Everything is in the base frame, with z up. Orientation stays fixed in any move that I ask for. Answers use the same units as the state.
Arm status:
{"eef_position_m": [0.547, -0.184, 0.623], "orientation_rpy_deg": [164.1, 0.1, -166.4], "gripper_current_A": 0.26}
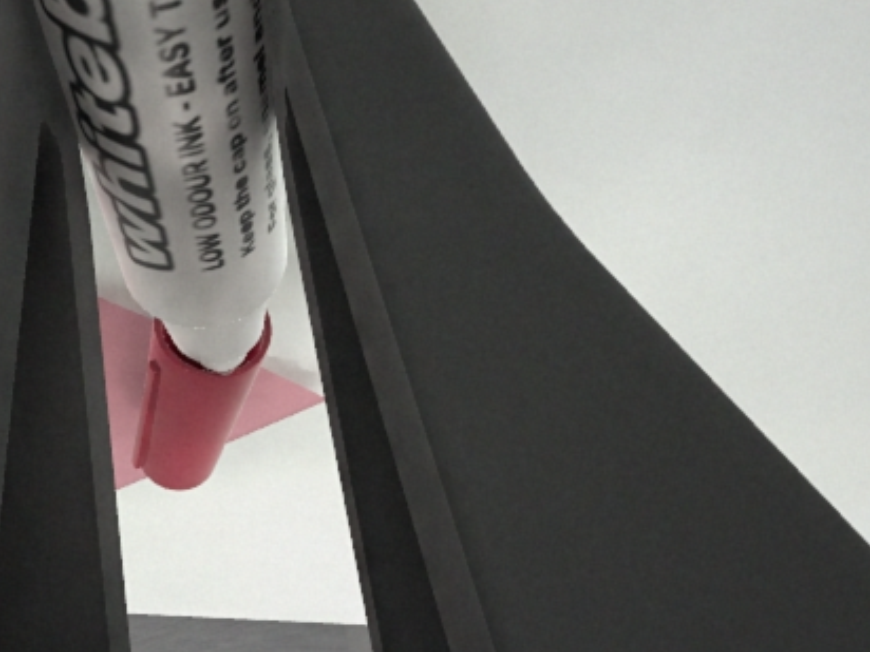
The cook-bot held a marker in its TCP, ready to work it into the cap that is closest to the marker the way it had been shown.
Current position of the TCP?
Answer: [0.547, -0.184, 0.623]

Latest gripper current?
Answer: 0.26 A
